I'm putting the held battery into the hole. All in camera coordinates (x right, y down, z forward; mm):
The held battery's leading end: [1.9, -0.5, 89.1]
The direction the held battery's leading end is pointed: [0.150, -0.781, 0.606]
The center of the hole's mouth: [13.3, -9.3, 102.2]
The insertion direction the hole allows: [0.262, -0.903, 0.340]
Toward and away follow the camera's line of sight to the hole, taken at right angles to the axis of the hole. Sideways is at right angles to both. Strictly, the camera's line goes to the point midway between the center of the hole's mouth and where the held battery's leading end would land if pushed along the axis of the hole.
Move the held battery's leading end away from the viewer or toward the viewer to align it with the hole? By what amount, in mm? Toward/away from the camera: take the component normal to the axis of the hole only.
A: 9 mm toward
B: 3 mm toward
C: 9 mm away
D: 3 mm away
C
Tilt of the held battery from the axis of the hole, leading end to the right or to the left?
left
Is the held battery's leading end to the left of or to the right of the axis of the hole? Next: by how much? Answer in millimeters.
left, 8 mm
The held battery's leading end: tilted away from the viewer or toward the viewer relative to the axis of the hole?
away
